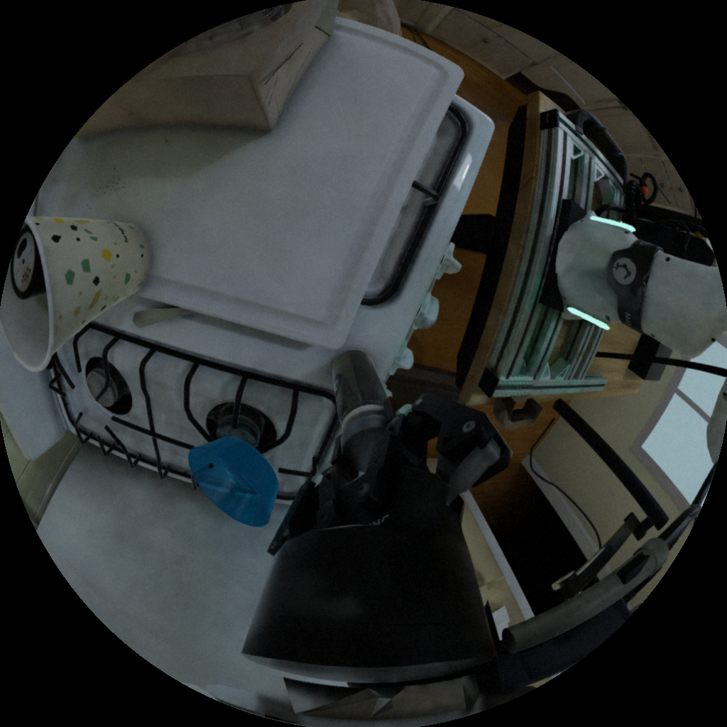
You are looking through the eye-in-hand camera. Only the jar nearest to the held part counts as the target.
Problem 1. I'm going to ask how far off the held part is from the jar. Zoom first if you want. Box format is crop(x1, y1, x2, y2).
crop(300, 360, 400, 460)
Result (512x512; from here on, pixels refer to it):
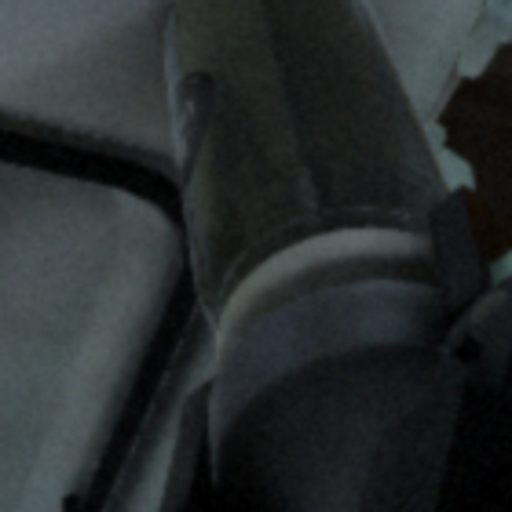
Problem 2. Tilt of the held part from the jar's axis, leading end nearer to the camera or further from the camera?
Further
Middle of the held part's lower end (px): (366, 403)
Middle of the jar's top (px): (356, 356)
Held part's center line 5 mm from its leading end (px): (371, 427)
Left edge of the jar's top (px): (224, 391)
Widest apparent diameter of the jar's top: 271 px
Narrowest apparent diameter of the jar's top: 188 px
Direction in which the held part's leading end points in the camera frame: [-0.11, -0.41, 0.91]
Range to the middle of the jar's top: 19.0 cm
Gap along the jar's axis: 9.5 mm
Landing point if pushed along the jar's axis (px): (353, 357)
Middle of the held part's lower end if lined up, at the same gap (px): (370, 402)
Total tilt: 6 degrees
